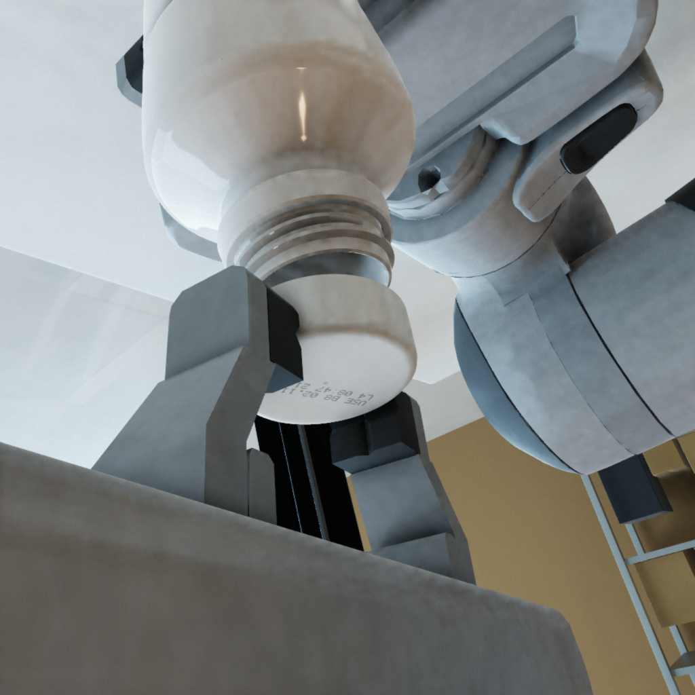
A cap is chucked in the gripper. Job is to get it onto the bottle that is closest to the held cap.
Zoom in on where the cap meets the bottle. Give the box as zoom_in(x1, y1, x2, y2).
zoom_in(110, 140, 420, 450)
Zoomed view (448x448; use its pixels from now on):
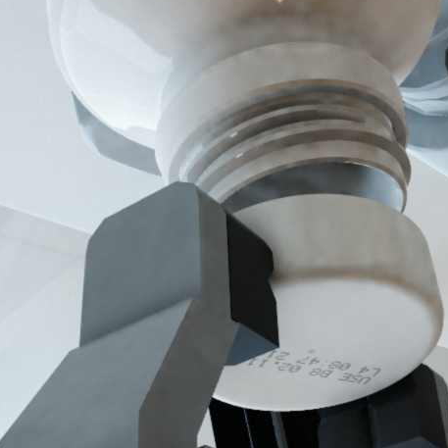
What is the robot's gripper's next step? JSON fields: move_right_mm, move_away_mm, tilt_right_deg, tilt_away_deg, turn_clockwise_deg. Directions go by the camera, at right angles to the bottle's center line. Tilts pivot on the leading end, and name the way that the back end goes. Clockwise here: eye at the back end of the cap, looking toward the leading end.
{"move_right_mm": 2.4, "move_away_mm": -0.1, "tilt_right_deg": 4, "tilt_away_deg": 8, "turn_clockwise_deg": 0}
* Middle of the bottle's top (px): (304, 223)
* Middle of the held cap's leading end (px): (301, 277)
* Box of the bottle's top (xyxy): [195, 157, 409, 277]
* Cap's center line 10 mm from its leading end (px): (311, 334)
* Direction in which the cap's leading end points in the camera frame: [-0.16, -0.82, 0.55]
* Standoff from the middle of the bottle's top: 9 mm
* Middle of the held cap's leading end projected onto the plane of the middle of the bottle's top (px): (289, 227)
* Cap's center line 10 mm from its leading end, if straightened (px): (316, 337)
